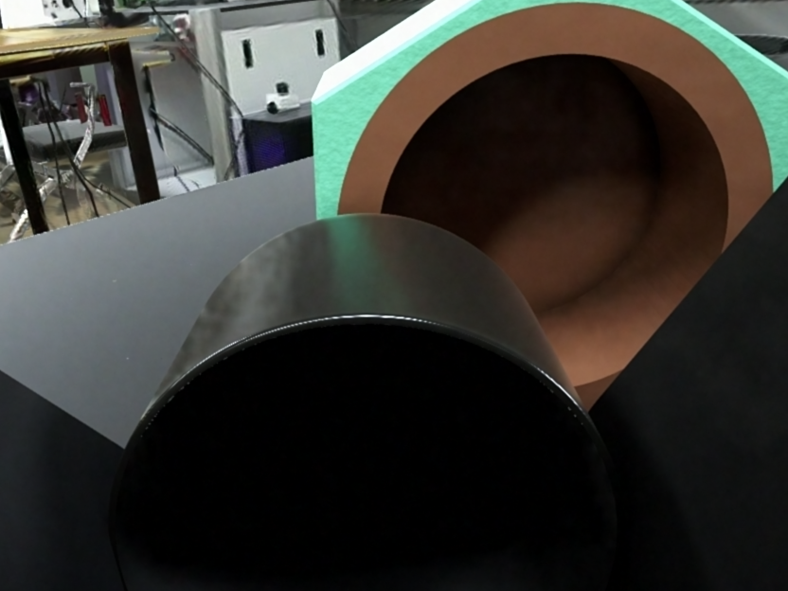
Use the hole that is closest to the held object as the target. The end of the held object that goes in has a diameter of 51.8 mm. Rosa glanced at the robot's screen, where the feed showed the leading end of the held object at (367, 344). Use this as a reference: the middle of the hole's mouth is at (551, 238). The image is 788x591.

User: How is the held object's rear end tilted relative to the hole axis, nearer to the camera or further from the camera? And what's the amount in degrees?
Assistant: 2° nearer

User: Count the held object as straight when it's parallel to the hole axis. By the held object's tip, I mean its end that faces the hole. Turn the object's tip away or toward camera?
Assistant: toward

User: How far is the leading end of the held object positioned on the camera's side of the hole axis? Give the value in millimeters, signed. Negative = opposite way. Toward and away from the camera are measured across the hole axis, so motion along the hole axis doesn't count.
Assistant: -8.5

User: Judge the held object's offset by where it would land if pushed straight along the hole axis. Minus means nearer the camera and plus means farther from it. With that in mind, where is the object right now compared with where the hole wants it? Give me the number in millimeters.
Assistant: +8.5 mm

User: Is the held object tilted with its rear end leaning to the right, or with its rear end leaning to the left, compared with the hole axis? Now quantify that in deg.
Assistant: 1° right
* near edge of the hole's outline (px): (517, 61)
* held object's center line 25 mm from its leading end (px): (366, 418)
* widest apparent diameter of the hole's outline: 361 px
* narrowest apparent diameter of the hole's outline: 323 px
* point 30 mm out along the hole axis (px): (600, 314)
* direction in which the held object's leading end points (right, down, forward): [0.01, -0.43, 0.90]
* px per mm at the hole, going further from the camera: 6.1
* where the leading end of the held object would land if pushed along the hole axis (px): (367, 337)
